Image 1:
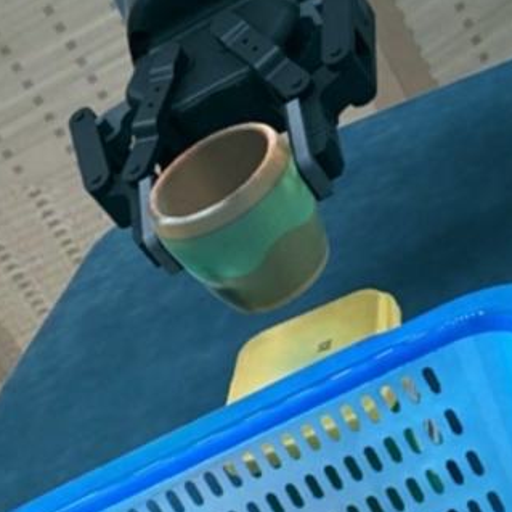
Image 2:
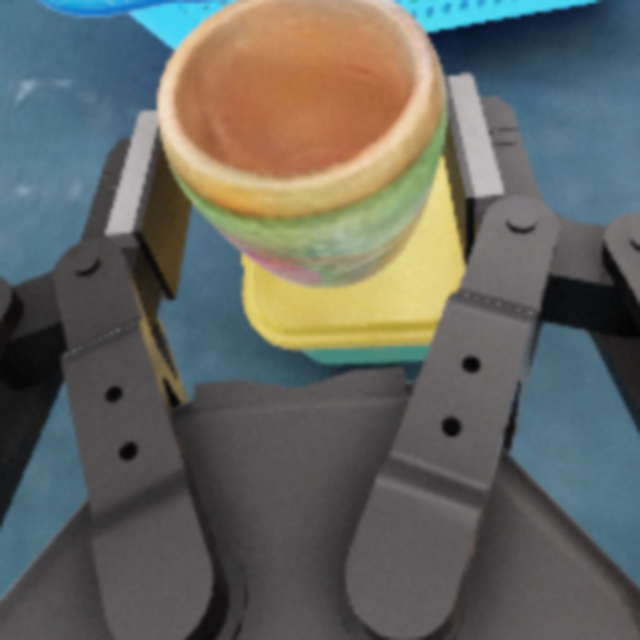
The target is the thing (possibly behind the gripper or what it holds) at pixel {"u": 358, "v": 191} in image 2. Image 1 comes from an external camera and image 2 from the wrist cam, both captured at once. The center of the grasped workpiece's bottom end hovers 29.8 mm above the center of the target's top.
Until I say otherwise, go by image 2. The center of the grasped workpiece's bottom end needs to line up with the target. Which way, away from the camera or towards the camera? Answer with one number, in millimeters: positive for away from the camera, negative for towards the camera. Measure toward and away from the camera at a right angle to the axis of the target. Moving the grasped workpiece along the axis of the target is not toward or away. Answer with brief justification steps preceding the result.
Image 2: lower end at (331, 212), target at (358, 191)
Image 1: lower end at (279, 274), target at (301, 364)
Let g be the gap along the axis, d the offset away from image 2's camera, and s the offset to the right in image 2
s ≈ -9.1 mm
In image 2 it looks -3.6 mm out along the axis: 0.44 g + 0.9 d + 0.04 s = -3.6
In image 1 it looks 34.2 mm out along the axis: 0.9 g - 0.44 d + 0.04 s = 34.2
Solving: g = 29.6 mm, d = -18.1 mm
Answer: +18.1
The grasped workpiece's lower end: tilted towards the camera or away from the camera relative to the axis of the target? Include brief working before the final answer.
Lower end at (331, 212)
50 mm back along its center line: (295, 81)
If it were straight, that would be at (294, 111)
The difference has a component of 29.5 px away from the camera
At about 4.16 px/mm, that's 29.5 / 4.16 = 7.1 mm
Its rear end leans asin(7.1 / 50) = 8° that way, so its lower end points towards the camera
Answer: Towards
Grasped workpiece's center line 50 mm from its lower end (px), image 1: (214, 177)
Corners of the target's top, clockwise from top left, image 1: (239, 340), (381, 279), (375, 392), (215, 456)
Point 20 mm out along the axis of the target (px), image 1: (277, 323)
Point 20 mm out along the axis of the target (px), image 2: (350, 161)
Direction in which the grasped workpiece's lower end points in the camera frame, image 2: [0.14, 0.58, 0.80]
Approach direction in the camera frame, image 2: [0.14, 0.45, 0.88]
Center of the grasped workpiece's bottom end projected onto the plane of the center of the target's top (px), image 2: (345, 252)
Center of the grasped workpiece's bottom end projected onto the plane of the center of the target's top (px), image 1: (315, 333)
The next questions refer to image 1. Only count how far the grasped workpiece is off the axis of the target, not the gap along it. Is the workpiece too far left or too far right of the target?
right
